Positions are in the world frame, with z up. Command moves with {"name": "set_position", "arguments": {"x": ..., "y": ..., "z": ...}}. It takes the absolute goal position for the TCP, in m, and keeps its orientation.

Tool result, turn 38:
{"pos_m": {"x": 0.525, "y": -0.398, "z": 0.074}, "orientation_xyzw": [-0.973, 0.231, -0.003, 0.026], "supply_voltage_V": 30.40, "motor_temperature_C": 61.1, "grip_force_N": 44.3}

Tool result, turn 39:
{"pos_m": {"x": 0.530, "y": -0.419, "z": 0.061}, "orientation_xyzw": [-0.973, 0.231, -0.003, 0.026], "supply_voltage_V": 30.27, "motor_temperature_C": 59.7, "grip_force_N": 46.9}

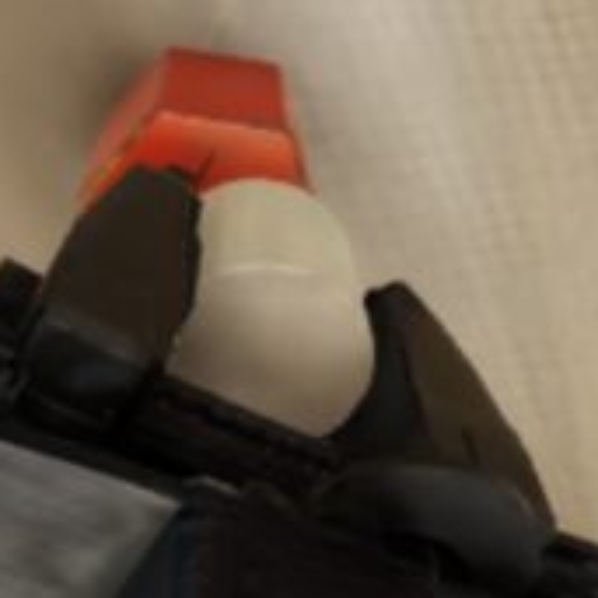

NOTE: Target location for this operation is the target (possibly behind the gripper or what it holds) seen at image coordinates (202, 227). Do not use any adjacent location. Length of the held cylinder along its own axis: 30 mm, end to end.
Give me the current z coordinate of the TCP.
0.061 m
